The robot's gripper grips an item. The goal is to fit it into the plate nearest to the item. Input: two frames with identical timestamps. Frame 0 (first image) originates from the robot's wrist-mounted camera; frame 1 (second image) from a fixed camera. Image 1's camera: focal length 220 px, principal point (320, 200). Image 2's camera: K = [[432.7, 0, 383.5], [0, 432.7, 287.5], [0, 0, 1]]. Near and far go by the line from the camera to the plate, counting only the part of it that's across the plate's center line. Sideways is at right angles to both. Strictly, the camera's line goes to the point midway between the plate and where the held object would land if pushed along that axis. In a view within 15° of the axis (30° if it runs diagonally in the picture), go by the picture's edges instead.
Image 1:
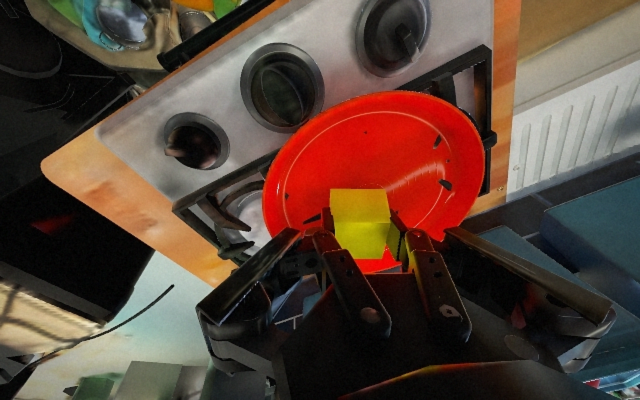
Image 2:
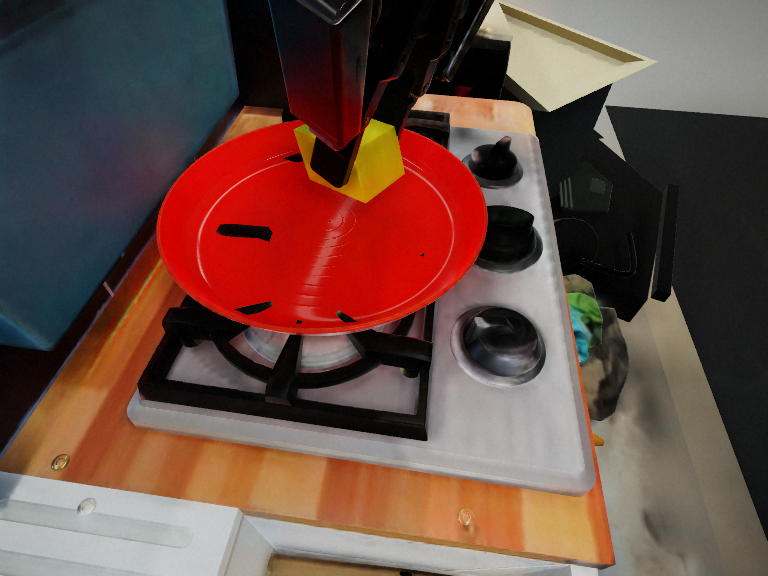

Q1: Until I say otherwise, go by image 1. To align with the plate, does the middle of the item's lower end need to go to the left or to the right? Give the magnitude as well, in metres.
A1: Right, 0.0134 m
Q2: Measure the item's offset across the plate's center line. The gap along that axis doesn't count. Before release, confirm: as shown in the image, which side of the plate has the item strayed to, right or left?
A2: Left
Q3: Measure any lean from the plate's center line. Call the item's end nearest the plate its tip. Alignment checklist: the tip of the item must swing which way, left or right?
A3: left
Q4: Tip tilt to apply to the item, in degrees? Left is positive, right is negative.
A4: +6°
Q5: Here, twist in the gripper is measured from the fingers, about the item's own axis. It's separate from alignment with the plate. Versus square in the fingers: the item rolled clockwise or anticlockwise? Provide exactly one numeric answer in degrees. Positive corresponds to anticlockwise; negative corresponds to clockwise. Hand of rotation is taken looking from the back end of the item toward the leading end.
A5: -1
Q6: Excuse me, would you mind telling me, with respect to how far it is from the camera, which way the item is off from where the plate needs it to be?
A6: Too near the camera
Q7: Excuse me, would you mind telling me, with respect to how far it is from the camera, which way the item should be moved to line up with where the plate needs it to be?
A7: Farther from the camera
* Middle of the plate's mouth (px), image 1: (373, 209)
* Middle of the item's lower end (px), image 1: (355, 209)
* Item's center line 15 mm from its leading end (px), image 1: (357, 222)
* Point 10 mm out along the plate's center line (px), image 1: (376, 217)
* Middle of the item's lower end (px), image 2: (357, 176)
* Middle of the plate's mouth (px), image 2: (326, 199)
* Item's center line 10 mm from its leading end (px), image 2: (358, 160)
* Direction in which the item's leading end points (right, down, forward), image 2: [-0.06, 0.71, 0.70]
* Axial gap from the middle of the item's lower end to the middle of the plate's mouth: 0.0086 m
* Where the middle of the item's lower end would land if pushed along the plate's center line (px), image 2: (358, 188)
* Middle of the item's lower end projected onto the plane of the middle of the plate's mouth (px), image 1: (352, 202)
